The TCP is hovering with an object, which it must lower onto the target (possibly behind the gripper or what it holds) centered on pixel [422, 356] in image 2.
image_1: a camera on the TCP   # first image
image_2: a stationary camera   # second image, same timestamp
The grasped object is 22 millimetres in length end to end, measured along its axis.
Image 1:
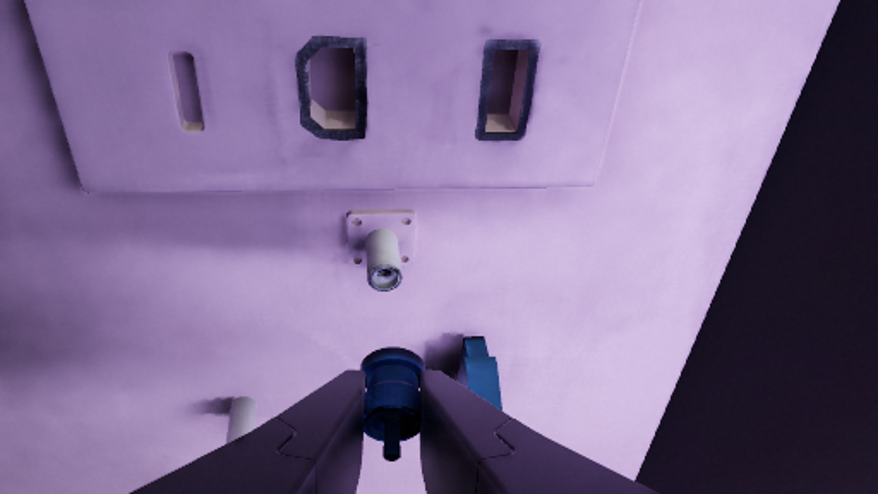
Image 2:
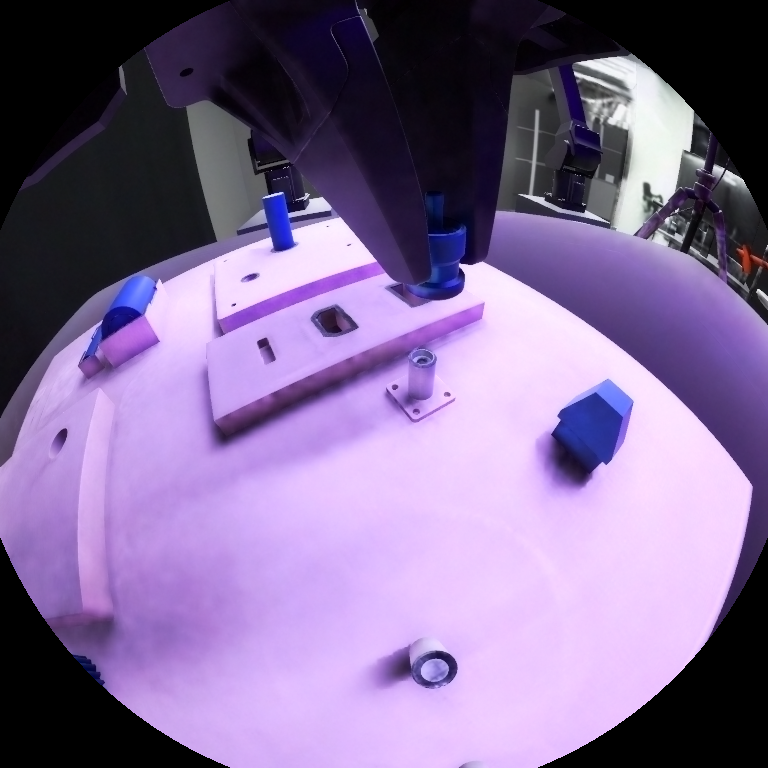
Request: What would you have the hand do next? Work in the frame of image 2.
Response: Tilt the object's rear end 5° further from the camera, pivoting on its leading end. Shift the object 2 mm to the left and 2 mm further from the camera. Then push it straight on.
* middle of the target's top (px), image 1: [384, 279]
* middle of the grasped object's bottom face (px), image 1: [392, 366]
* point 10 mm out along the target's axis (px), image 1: [387, 308]
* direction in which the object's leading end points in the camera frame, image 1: [-0.04, -0.66, 0.75]
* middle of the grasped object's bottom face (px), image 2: [434, 284]
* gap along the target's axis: 25 mm
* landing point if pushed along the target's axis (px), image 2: [429, 362]
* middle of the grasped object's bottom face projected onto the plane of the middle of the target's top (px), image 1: [385, 289]
